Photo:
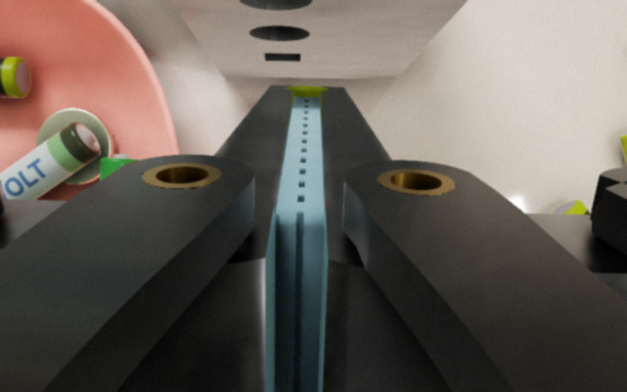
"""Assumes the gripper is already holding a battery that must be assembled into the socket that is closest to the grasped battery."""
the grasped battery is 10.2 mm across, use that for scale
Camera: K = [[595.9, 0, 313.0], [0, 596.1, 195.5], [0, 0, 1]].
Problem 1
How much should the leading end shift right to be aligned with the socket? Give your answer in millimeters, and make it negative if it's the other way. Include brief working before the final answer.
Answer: Leading end at (306,89), socket at (279,33)
Gap along the axis ≈ 11.4 mm
Pushed straight in, it lands at (307,28)
Its miss has a component of 27.4 px right
Scale that way ≈ 5.24 px/mm
Offset = 27.4 / 5.24 = 5.2 mm
Final answer: -5.2

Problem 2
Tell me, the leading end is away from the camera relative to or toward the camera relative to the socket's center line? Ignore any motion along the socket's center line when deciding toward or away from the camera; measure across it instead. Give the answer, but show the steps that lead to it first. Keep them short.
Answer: Leading end at (306,89), socket at (279,33)
Gap along the axis ≈ 11.4 mm
Pushed straight in, it lands at (307,28)
Its miss has a component of 5.4 px toward the camera
Scale that way ≈ 1.35 px/mm
Offset = 5.4 / 1.35 = 4.0 mm
Final answer: toward

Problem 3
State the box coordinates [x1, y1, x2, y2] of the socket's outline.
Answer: [249, 25, 309, 41]

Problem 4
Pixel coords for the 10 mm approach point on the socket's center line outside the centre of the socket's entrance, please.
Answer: (279,85)

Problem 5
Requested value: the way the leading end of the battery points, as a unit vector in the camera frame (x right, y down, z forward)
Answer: [0.01, -1.00, 0.00]
